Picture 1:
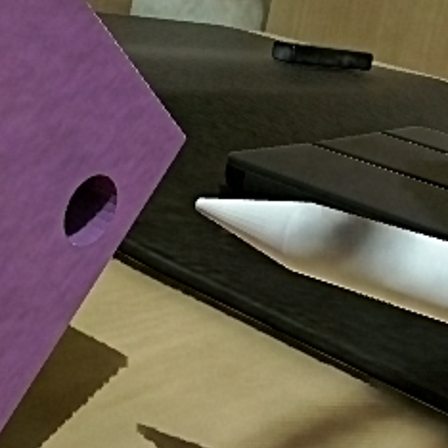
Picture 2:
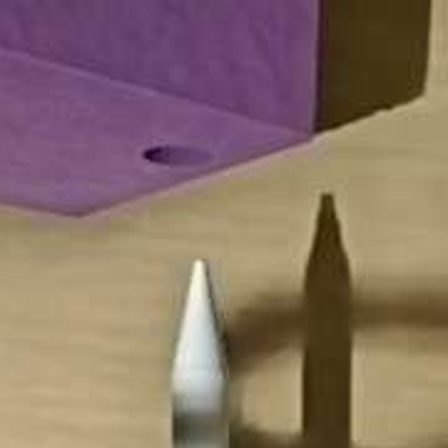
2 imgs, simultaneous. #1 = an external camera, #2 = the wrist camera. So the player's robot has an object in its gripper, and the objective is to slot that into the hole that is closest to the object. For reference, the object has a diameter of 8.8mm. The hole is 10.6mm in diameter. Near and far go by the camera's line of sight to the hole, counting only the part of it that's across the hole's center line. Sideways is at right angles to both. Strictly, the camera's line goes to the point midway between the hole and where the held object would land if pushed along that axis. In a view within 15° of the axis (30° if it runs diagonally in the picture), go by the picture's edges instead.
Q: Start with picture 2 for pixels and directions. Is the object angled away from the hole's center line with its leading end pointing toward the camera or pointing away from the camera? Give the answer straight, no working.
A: Away

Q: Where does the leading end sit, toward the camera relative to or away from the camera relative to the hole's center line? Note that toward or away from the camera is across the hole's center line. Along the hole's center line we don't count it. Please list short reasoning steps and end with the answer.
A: Picture 2: leading end at [200, 259], hole at [177, 156]
Picture 1: leading end at [197, 203], hole at [91, 210]
Let g be the gap along the axis, d the offset away from picture 2's camera, and s the offset to the right in picture 2
s ≈ 3.6 mm
In picture 2 it looks 13.7 mm out along the axis: 0.97 g + 0.25 d = 13.7
In picture 1 it looks -6.5 mm across the axis (down is positive): 0.93 d - 0.37 s = -6.5
Solving: g = 15.6 mm, d = -5.6 mm
So: Toward

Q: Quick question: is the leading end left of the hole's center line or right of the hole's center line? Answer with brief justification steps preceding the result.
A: Leading end at [200, 259], hole at [177, 156]
Gap along the axis ≈ 15.6 mm
Pushed straight in, it lands at [201, 146]
Its miss has a component of 23.9 px right
Scale that way ≈ 6.64 px/mm
Offset = 23.9 / 6.64 = 3.6 mm
So: Right

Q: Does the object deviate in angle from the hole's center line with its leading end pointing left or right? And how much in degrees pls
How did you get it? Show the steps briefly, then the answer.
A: Leading end at [200, 259]
20 mm back along its center line: [200, 395]
If it were straight, that would be at [199, 395]
The difference has a component of 0.7 px right
At about 6.42 px/mm, that's 0.7 / 6.42 = 0.1 mm
Its back end leans asin(0.1 / 20) = 0° that way
So: 0°
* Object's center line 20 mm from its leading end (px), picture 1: [321, 242]
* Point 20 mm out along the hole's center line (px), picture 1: [198, 257]
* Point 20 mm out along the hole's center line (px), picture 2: [177, 294]
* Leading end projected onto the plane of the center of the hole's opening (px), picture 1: [115, 171]

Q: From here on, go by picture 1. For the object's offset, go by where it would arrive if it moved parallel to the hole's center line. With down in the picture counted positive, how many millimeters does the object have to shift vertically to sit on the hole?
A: 6.5 mm
